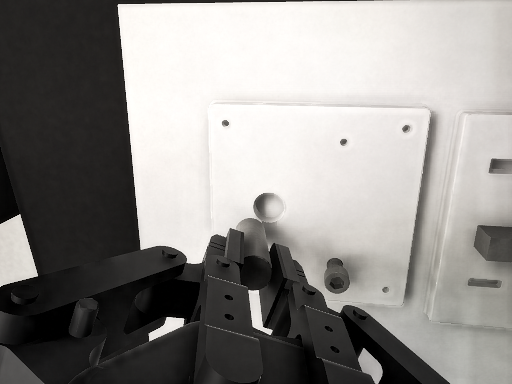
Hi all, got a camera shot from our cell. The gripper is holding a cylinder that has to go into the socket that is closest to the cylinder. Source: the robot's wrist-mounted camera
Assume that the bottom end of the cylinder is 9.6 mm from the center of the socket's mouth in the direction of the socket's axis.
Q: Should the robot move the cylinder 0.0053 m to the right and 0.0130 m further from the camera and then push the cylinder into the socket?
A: Not yet. That move goes the wrong way. Tilt the cylinder's tail end 9° to the left and 7° further from the camera, pivoting on its leading end. Move the cylinder 0.0053 m to the right and 0.0130 m nearer to the camera. Then slide it straight in.
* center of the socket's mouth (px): [268, 207]
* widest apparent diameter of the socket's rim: 31 px
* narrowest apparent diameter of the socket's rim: 29 px
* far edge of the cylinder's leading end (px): [245, 245]
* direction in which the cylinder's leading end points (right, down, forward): [-0.04, -0.25, 0.97]
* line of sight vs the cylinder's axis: 21°
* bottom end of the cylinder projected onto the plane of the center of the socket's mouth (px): [252, 224]
